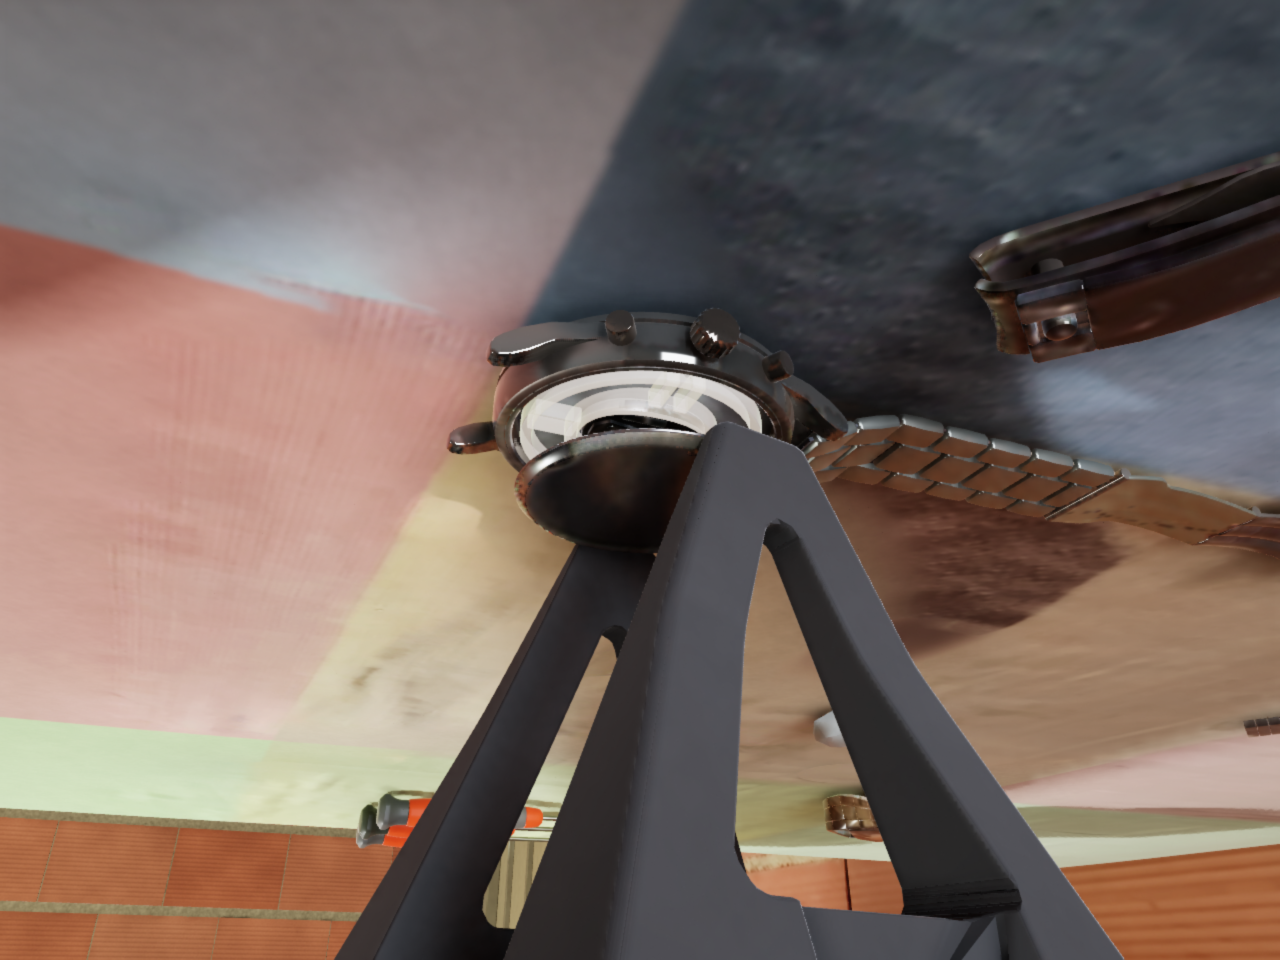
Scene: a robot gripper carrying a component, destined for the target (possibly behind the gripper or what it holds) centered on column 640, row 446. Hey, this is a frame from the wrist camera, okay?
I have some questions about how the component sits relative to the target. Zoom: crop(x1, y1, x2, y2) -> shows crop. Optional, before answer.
crop(400, 180, 900, 680)
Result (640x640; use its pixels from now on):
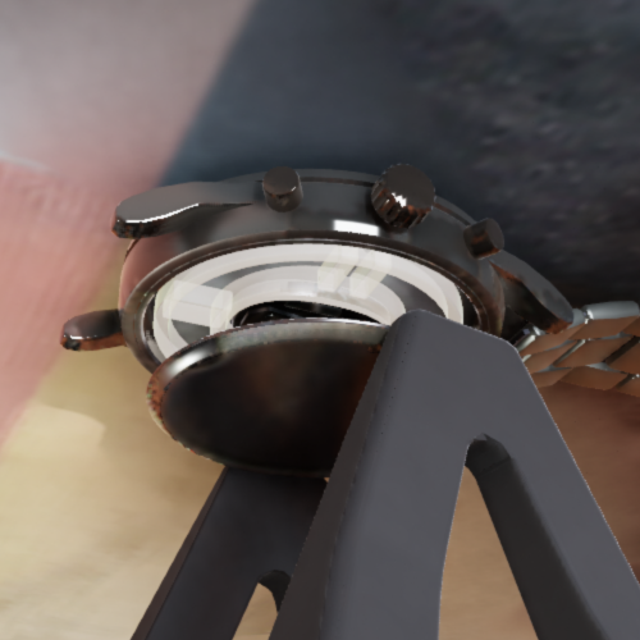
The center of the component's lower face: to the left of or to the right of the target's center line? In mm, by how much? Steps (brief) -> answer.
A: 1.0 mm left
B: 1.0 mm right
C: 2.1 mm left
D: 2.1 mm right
Leading end at [316, 397], target at [308, 340]
Gap along the axis ≈ 5.5 mm
Pushed straight on, it lands at [316, 356]
Its miss has a component of 8.5 px to the right
Scale that way ≈ 8.53 px/mm
Offset = 8.5 / 8.53 = 1.0 mm
=> B
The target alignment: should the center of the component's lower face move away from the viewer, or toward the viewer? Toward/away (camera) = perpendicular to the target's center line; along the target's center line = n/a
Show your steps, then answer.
Leading end at [316, 397], target at [308, 340]
Gap along the axis ≈ 5.5 mm
Pushed straight on, it lands at [316, 356]
Its miss has a component of 15.6 px away from the viewer
Scale that way ≈ 4.13 px/mm
Offset = 15.6 / 4.13 = 3.8 mm
=> toward
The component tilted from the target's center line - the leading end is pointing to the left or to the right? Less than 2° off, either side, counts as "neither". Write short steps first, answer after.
Leading end at [316, 397]
10 mm back along its center line: [316, 476]
If it were straight, that would be at [315, 476]
The difference has a component of 0.9 px to the right
At about 8.87 px/mm, that's 0.9 / 8.87 = 0.1 mm
Its rear end leans asin(0.1 / 10) = 1° that way, so its leading end points to the left
=> neither
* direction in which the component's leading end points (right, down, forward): [0.00, -0.89, 0.46]
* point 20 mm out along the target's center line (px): [306, 501]
